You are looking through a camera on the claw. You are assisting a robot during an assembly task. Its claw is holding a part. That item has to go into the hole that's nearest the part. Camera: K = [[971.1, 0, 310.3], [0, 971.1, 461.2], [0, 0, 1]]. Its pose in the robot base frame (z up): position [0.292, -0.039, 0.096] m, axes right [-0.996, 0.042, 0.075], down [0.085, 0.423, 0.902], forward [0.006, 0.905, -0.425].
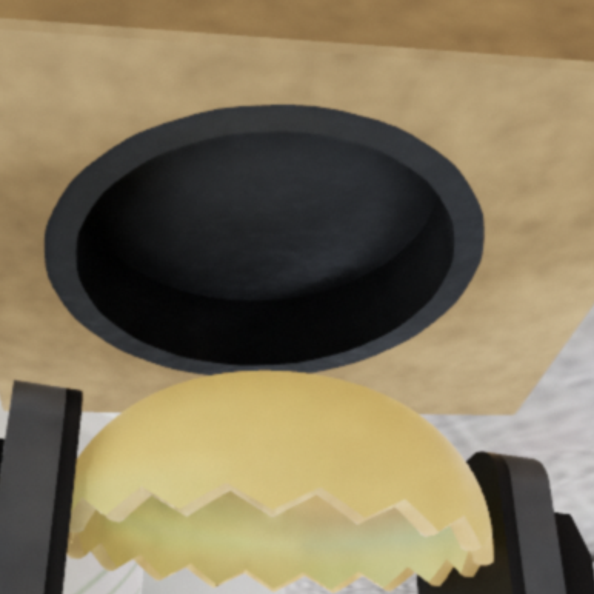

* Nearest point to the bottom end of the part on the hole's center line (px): (276, 402)
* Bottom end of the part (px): (282, 400)
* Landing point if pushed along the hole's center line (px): (272, 266)
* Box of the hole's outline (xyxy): [76, 132, 453, 365]
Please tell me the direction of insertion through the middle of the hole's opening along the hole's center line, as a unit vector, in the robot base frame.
[0.00, 0.00, -1.00]
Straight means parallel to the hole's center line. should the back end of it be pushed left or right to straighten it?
right
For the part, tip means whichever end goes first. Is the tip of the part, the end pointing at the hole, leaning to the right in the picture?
Yes
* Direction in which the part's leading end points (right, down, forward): [0.04, -0.96, 0.28]
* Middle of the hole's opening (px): (267, 268)
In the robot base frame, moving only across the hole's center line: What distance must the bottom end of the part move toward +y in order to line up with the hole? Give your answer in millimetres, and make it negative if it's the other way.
+0.4
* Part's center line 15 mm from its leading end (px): (275, 529)
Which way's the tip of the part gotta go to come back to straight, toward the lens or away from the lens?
Away
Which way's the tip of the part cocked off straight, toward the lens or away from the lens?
Toward
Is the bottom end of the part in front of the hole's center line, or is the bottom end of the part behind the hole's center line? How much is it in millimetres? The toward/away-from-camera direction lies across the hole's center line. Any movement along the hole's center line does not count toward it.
In front, 0.4 mm
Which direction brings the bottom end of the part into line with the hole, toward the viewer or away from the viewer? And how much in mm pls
Away, 0.4 mm
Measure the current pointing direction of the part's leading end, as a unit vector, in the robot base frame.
[-0.12, -0.15, -0.98]
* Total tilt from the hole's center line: 11°
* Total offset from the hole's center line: 0.8 mm
